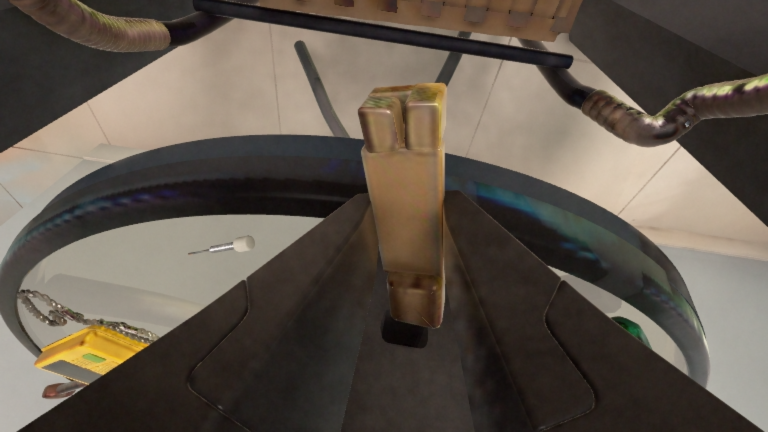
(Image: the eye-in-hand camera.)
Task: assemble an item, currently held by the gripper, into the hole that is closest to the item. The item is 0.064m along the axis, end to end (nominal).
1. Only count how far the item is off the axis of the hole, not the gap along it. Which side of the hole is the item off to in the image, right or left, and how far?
Right, 2.9 mm

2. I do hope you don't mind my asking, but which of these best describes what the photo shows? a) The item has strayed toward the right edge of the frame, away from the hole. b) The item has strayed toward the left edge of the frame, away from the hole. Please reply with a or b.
a

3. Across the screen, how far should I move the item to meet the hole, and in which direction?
2.9 mm to the left

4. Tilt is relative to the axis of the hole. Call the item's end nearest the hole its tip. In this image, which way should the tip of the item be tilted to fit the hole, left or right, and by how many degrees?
Left, 12.7 degrees

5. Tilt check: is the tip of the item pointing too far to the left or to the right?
right

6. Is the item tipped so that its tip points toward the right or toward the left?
Its tip points toward the right.

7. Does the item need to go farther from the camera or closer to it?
Farther from the camera, by 9.8 mm.

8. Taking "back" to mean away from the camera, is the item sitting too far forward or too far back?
too far forward

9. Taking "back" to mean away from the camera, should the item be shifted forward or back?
back
